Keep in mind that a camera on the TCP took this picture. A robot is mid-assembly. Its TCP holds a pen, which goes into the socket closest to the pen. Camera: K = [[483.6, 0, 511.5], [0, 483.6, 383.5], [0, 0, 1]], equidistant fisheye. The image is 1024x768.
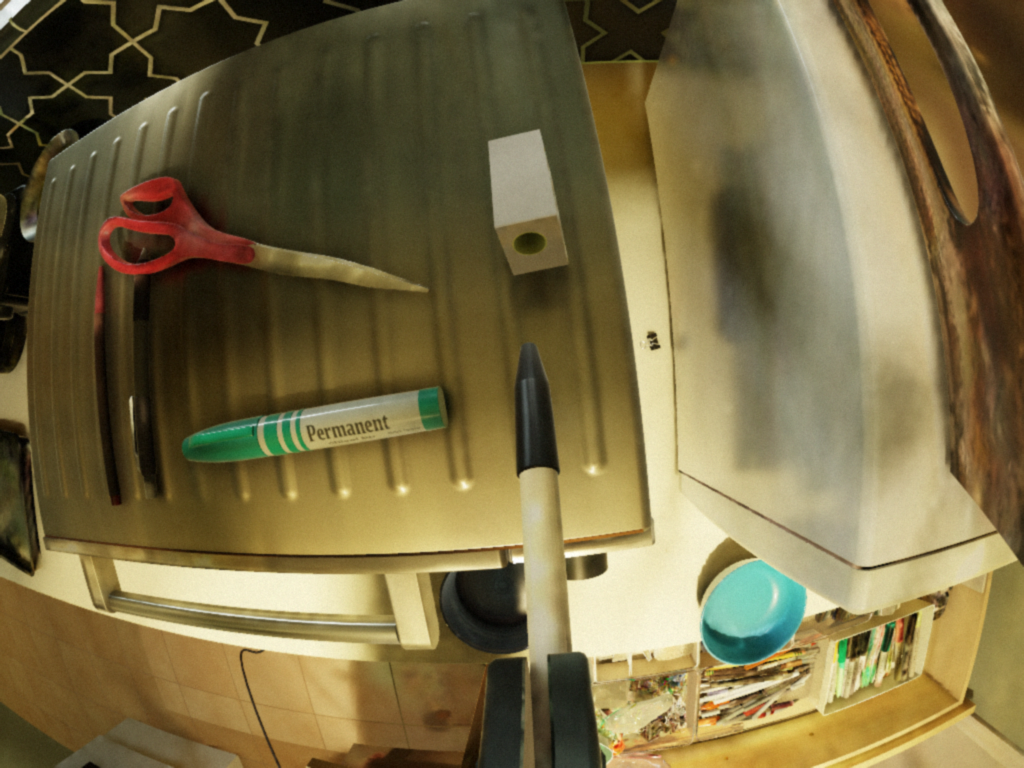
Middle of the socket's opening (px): [529, 243]
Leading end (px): [528, 346]
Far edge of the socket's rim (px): [530, 254]
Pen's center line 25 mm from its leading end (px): [535, 437]
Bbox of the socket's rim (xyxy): [513, 232, 545, 254]
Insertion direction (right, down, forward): [-0.07, -0.89, 0.45]
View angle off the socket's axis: 47 deg
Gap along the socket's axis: 38.7 mm
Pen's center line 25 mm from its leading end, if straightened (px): [538, 443]
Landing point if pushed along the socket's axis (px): [516, 233]
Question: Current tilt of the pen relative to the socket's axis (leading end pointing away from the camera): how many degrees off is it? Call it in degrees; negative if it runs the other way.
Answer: 7
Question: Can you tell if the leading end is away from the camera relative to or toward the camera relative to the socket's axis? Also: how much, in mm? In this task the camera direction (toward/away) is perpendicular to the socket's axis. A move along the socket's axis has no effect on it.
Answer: 5.1 mm toward
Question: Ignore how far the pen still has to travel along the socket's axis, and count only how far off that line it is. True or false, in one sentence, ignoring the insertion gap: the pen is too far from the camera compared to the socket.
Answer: False, it is not too far from the camera.
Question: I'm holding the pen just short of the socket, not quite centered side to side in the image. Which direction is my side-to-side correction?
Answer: Rightward.
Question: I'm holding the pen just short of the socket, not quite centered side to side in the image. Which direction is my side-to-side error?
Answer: Leftward.
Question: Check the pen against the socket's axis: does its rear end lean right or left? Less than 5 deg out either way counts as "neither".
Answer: neither
